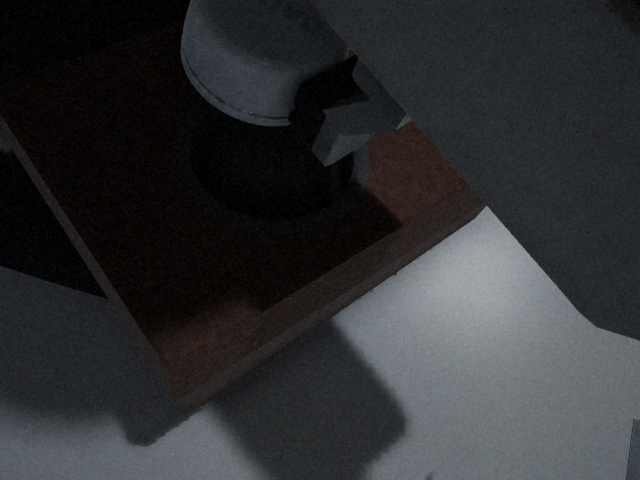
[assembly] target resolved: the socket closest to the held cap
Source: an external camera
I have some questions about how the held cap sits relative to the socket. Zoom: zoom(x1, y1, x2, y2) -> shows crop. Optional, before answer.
zoom(70, 0, 390, 320)
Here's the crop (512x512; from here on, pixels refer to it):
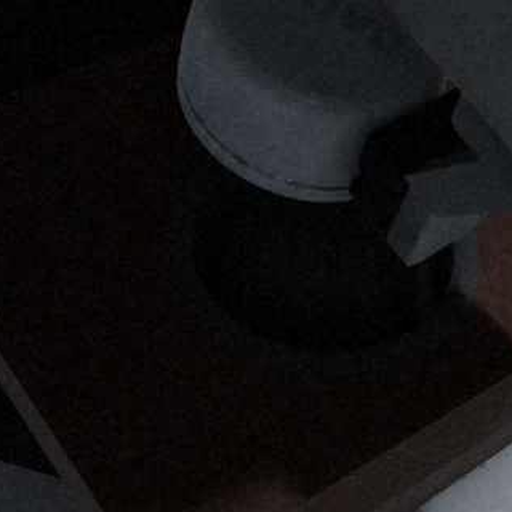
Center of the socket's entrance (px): (325, 242)
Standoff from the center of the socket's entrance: 21.8 mm
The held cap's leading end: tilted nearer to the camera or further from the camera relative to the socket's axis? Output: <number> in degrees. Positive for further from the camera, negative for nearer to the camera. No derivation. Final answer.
+5
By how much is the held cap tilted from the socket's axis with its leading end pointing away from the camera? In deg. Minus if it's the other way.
+5
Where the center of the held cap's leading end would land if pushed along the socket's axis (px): (297, 193)
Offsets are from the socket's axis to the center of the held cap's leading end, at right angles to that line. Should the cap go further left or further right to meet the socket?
right
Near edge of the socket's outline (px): (317, 350)
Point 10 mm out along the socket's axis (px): (329, 203)
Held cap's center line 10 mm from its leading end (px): (317, 56)
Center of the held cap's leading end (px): (303, 100)
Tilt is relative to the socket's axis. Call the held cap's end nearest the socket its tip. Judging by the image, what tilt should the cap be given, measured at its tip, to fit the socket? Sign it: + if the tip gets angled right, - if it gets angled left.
11°
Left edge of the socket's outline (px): (192, 229)
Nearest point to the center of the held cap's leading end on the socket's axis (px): (334, 152)
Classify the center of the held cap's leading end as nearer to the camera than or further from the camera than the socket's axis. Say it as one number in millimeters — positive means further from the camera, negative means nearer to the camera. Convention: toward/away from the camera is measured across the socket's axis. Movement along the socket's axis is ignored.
+10.7
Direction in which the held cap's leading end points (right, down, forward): [-0.31, 0.43, 0.85]
